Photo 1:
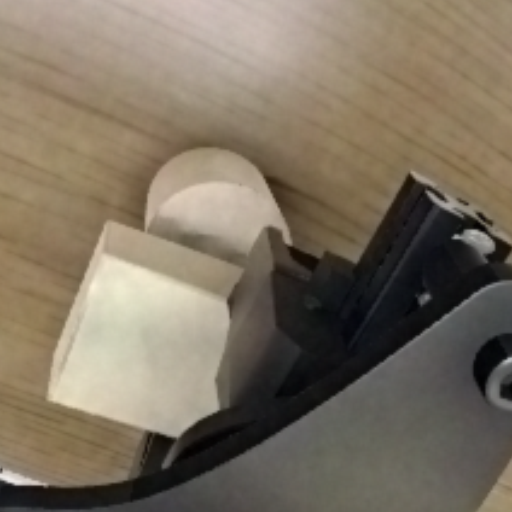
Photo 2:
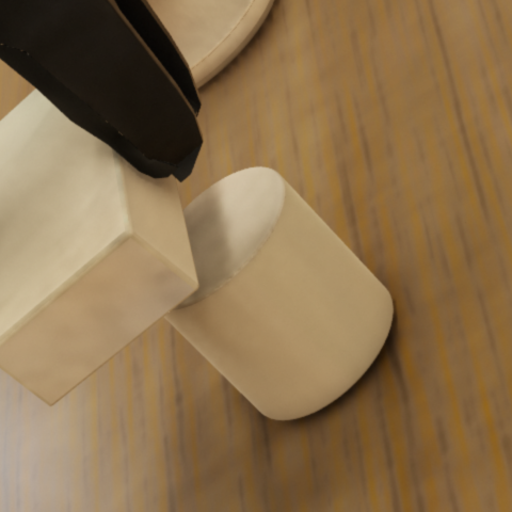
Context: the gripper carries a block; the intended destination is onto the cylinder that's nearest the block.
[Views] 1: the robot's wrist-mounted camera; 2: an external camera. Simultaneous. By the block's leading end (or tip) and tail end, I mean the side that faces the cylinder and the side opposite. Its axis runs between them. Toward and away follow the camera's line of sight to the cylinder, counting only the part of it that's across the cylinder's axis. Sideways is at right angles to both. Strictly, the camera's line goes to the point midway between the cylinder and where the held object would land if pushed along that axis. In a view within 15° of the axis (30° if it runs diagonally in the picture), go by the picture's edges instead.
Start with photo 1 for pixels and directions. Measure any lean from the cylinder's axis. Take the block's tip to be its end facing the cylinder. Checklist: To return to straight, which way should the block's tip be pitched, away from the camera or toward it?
The tip should be pitched 4° away from the camera.

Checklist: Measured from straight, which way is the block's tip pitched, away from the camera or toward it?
The tip is pitched 4° toward the camera.

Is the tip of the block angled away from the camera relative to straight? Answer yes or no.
no

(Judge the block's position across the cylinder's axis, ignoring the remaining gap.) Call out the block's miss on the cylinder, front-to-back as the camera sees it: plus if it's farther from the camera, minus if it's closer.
+13 mm

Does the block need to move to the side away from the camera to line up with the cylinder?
No

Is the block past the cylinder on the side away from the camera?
Yes
